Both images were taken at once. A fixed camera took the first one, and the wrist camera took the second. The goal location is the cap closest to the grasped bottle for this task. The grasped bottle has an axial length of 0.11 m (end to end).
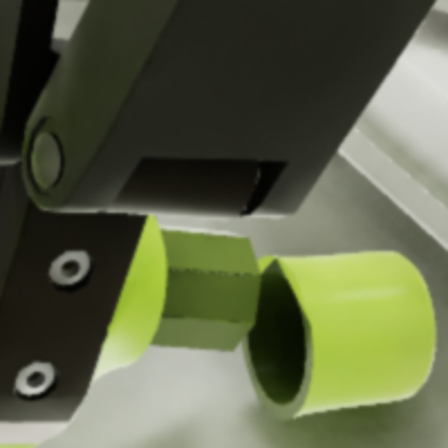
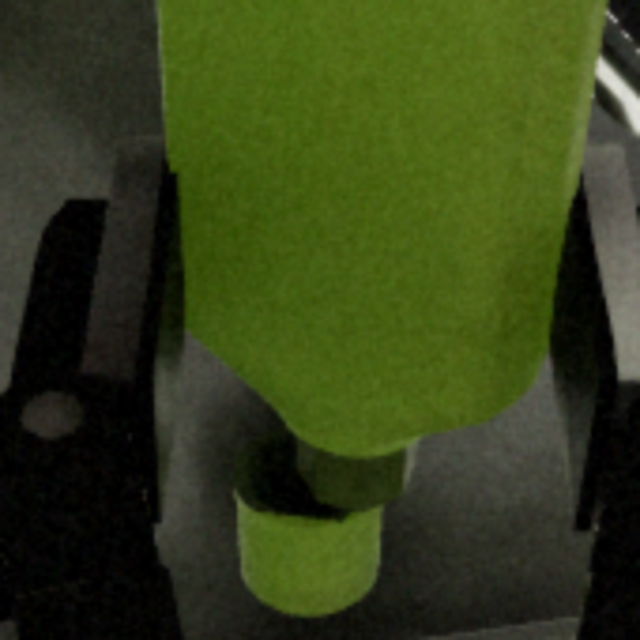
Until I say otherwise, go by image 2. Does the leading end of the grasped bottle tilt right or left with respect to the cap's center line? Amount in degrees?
1 deg left
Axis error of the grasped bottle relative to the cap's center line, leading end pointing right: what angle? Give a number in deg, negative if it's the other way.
-1
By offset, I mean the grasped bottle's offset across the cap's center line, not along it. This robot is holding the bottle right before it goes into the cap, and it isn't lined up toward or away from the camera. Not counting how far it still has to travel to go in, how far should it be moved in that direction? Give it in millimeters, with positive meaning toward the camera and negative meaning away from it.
-3.2 mm
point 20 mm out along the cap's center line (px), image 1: [121, 354]
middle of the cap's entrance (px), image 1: [276, 337]
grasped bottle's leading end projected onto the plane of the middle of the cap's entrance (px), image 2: [355, 490]
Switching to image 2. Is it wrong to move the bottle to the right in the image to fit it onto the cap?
Yes
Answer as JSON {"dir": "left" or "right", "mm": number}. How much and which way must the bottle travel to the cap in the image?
{"dir": "left", "mm": 5.7}
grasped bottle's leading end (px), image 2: [355, 464]
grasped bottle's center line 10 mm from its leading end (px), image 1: [156, 284]
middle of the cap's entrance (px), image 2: [309, 473]
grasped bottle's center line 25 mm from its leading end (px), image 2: [361, 330]
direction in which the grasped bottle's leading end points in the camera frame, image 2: [-0.01, 0.68, 0.73]
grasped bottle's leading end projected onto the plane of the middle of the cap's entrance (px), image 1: [262, 288]
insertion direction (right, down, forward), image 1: [0.90, -0.10, 0.42]
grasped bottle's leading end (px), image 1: [229, 291]
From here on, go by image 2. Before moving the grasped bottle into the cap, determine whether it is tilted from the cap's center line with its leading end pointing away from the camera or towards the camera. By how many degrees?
11 deg away
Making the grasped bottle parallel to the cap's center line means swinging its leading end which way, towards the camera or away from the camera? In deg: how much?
11 deg towards
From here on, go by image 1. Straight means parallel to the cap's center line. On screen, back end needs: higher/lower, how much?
Lower, 9°
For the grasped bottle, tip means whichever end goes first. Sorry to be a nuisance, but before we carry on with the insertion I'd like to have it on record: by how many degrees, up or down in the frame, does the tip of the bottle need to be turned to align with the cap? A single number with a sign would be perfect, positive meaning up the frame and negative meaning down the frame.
+9°
